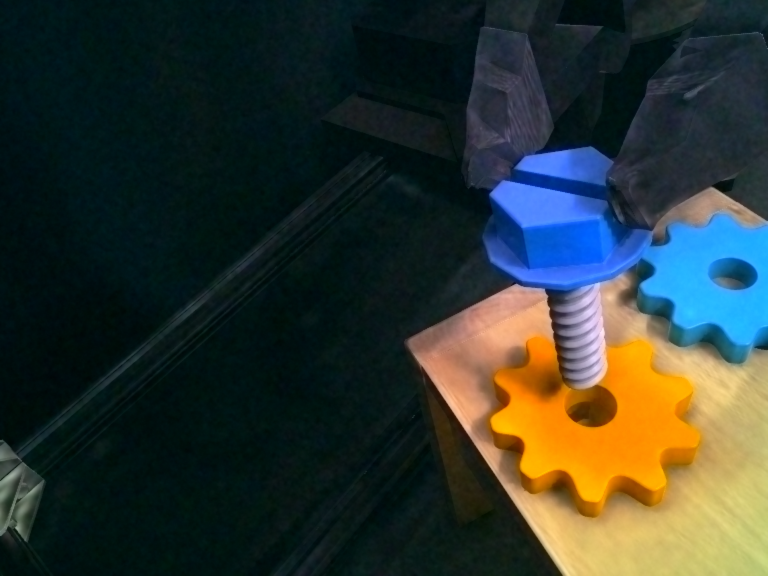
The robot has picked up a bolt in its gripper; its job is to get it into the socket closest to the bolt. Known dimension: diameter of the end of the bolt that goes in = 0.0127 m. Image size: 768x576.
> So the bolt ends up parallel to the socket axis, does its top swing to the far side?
No
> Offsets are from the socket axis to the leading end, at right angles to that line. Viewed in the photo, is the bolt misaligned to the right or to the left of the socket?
Left
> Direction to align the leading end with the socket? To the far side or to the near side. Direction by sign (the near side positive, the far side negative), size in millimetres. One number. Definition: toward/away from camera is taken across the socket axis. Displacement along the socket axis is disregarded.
1
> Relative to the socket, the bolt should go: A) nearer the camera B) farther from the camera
A
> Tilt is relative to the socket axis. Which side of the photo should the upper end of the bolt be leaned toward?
The right.
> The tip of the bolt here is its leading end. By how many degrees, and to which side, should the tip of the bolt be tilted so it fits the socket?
6° to the left
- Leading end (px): (582, 375)
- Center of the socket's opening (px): (590, 404)
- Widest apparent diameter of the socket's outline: 53 px
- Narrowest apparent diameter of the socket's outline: 43 px
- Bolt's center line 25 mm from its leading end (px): (573, 307)
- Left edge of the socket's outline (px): (563, 401)
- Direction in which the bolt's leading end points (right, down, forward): [0.29, 0.71, 0.64]
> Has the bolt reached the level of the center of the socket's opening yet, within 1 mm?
No
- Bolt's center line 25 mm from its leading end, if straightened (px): (585, 311)
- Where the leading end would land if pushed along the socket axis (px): (581, 401)
